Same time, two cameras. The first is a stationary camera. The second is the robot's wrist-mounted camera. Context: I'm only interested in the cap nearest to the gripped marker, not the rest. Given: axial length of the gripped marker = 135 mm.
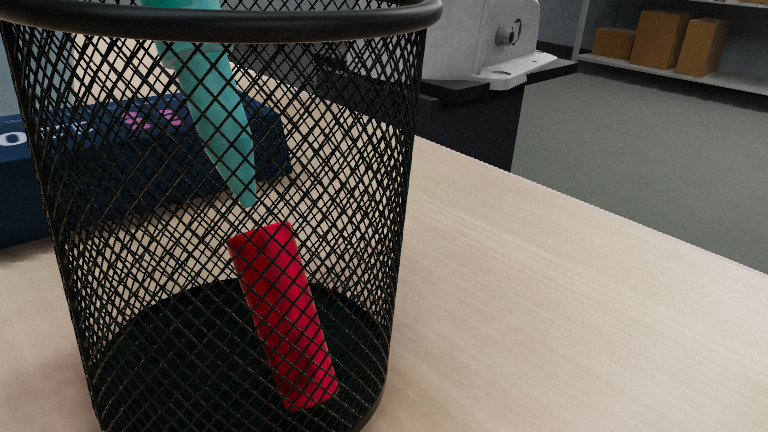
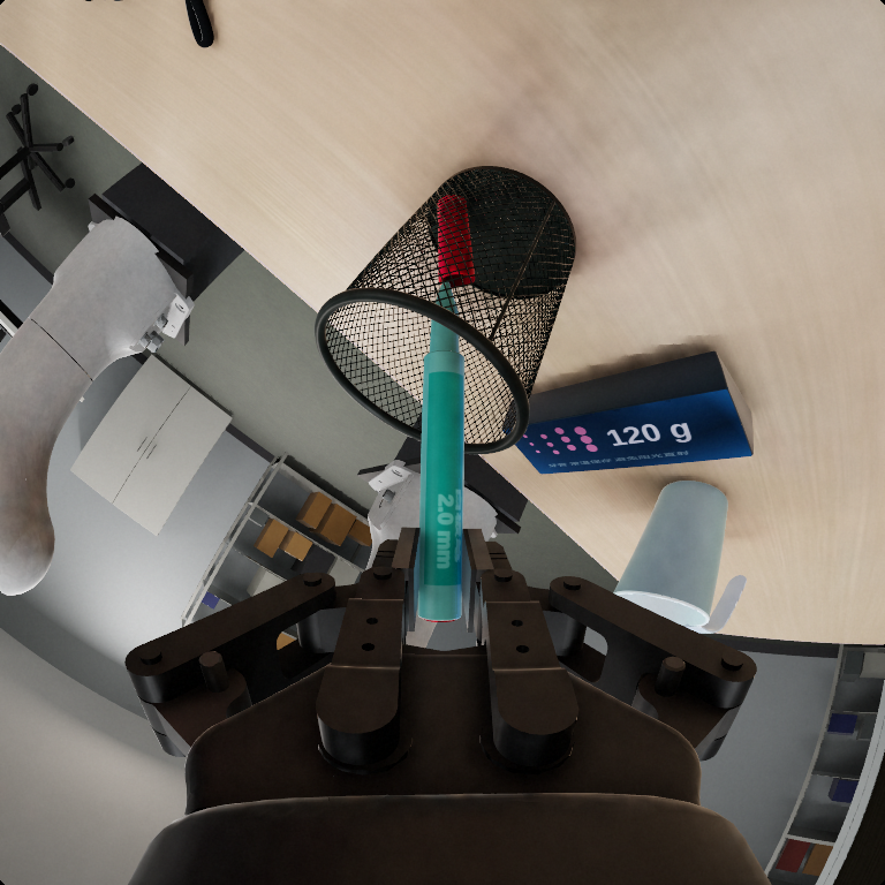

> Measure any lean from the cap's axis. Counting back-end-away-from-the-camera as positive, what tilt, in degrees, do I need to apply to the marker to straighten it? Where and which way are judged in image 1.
9 degrees
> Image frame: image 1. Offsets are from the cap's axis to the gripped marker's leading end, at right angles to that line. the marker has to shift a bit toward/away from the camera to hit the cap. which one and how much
away, 11 mm
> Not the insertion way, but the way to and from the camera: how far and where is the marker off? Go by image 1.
11 mm too close to the camera
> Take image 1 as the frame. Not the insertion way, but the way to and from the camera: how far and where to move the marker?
11 mm farther from the camera
